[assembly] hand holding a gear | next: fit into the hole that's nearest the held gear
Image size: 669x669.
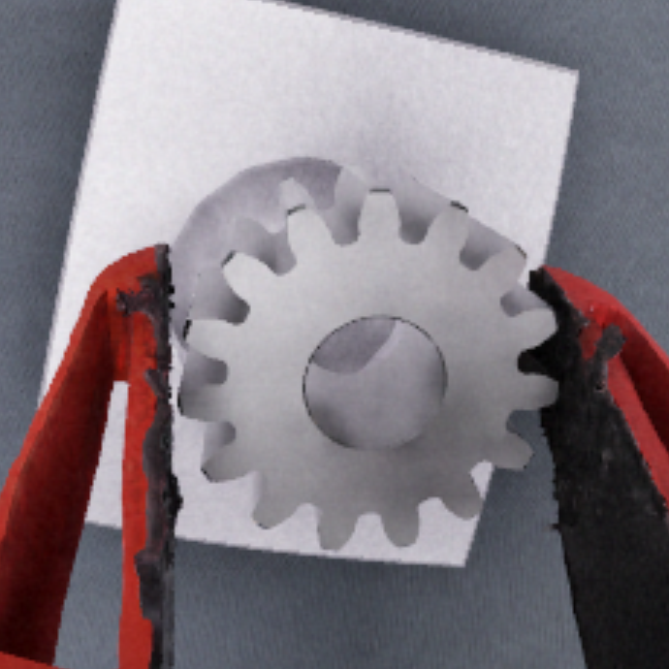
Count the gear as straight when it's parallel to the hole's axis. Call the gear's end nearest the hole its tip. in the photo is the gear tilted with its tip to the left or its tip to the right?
right

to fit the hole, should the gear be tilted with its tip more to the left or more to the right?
left

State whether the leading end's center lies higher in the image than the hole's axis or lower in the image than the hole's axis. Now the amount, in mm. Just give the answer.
1 mm higher
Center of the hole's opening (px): (301,295)
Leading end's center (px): (349,321)
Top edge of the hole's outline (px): (302,156)
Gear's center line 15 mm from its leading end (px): (363,355)
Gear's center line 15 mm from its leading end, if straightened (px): (377,348)
